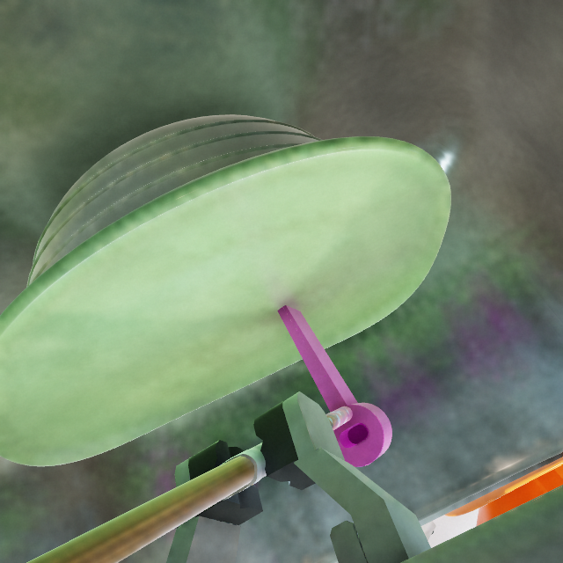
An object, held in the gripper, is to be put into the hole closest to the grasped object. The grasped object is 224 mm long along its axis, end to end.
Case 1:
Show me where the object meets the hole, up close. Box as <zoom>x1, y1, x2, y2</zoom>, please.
<zoom>280, 360, 390, 470</zoom>
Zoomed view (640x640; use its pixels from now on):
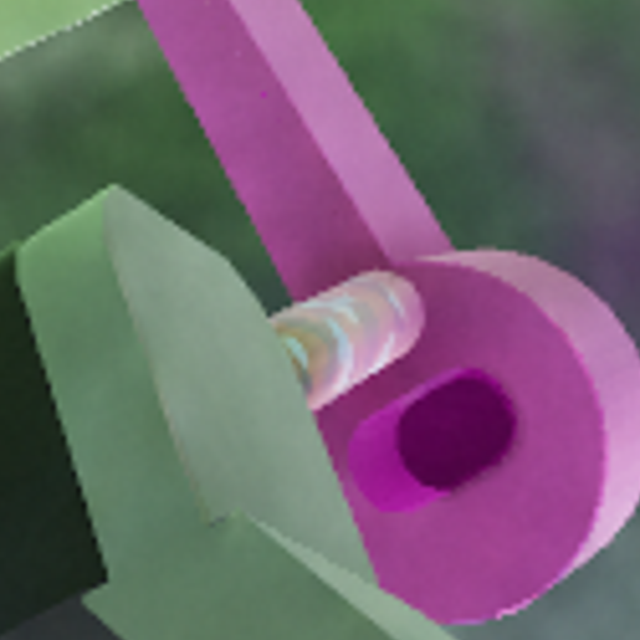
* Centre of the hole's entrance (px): (431, 440)
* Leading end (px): (349, 334)
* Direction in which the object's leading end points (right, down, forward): [0.34, 0.15, 0.93]
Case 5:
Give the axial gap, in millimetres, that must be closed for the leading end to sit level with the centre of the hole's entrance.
Can't tell exactly when looking along the axis: about 0 to 8 mm. A look from the side would settle it.
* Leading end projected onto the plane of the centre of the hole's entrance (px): (353, 333)
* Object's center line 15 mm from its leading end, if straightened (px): (299, 346)
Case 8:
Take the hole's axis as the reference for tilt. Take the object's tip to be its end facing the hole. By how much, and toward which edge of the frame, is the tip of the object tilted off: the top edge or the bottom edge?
3° toward the top edge
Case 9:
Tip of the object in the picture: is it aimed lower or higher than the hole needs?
higher
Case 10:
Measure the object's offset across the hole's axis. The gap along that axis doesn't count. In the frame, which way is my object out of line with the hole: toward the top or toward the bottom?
top
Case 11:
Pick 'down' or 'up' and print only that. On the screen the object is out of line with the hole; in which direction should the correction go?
down
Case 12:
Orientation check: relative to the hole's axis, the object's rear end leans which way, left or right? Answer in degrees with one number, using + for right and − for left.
2
